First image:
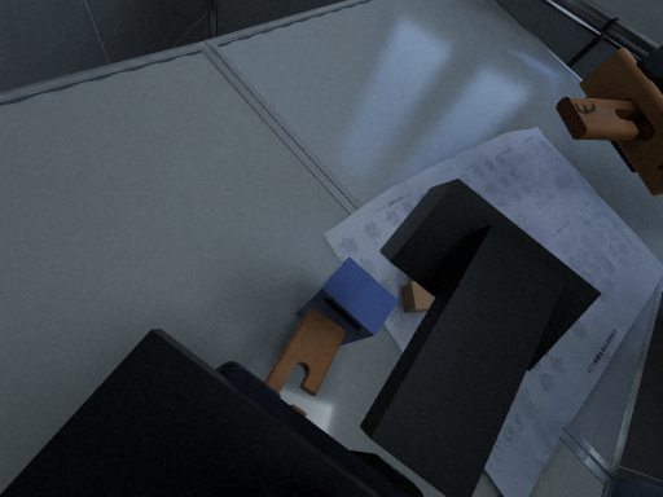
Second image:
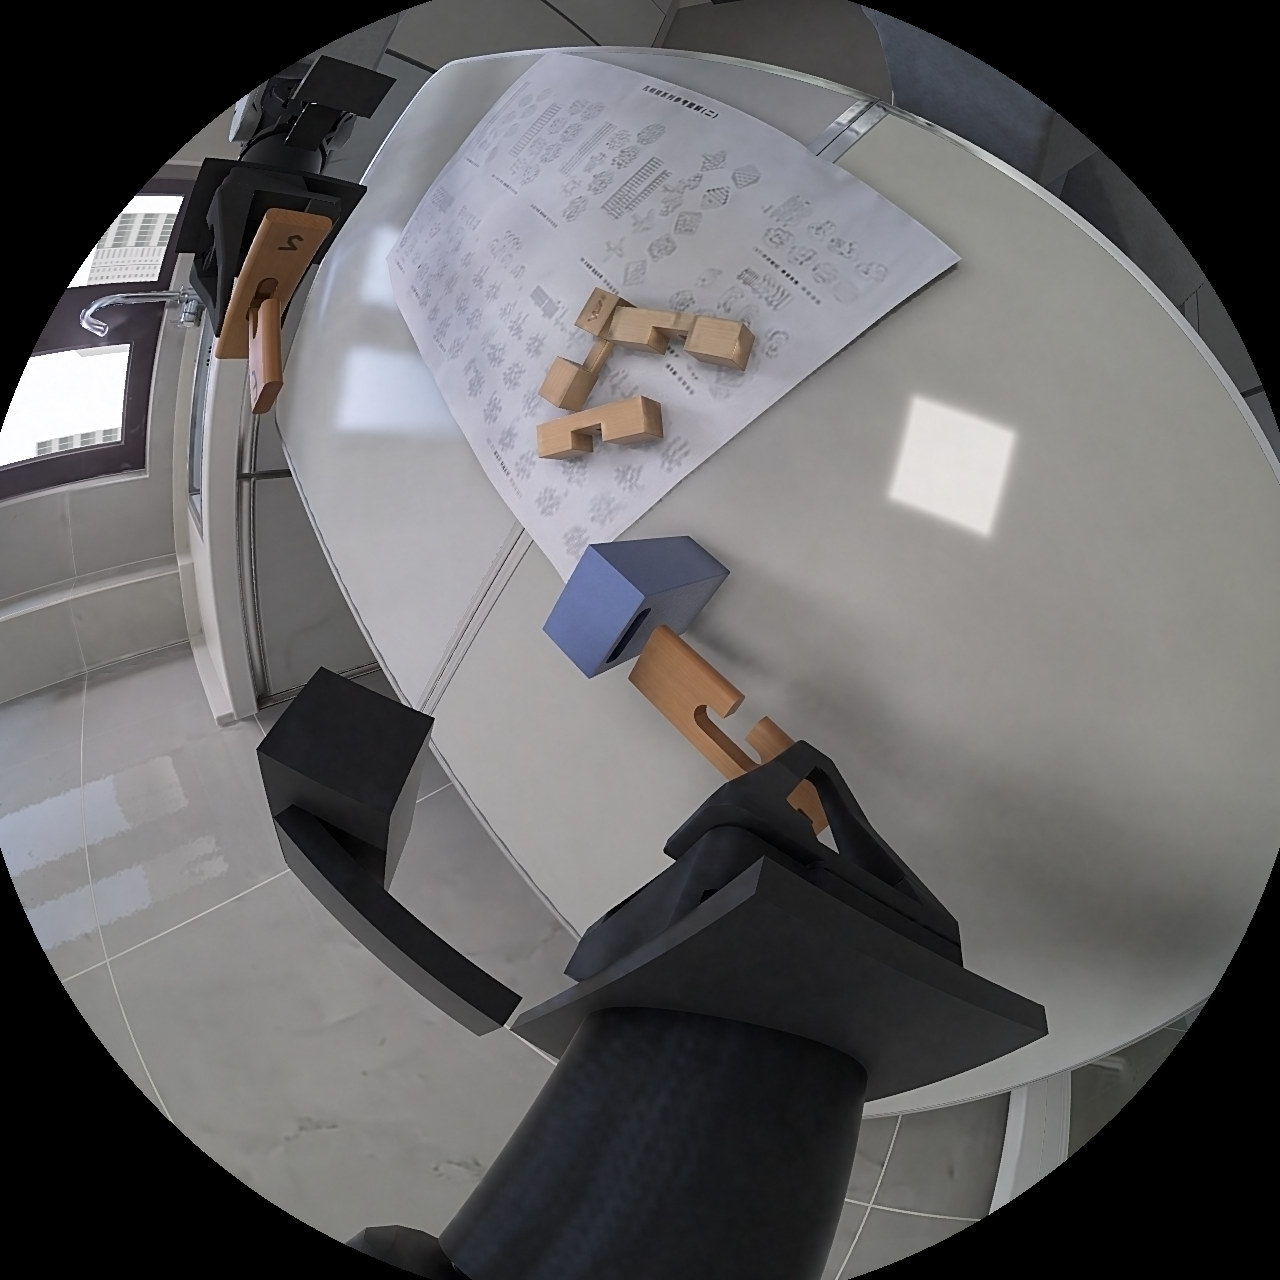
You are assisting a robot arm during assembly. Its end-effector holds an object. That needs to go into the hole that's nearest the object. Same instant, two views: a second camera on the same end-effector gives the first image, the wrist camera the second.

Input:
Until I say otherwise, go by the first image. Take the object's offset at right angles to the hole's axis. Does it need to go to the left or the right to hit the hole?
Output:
right
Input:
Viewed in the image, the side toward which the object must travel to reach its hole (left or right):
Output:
Right
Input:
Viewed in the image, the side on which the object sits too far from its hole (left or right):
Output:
Left
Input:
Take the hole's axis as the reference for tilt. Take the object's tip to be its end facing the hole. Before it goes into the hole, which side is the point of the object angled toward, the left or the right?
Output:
It's angled toward the left.
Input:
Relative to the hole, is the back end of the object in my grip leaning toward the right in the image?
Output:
Yes
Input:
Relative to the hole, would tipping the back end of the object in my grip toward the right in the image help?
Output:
No
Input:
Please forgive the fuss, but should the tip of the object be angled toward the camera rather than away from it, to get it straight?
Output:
Yes
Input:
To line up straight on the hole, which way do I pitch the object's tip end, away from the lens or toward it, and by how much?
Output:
Toward the lens, 9°
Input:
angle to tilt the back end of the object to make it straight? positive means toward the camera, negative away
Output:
-9°
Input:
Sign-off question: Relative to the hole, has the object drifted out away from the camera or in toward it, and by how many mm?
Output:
Out away from the camera, 6.6 mm
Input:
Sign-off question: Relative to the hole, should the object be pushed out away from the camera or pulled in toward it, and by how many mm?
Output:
In toward the camera, 6.6 mm
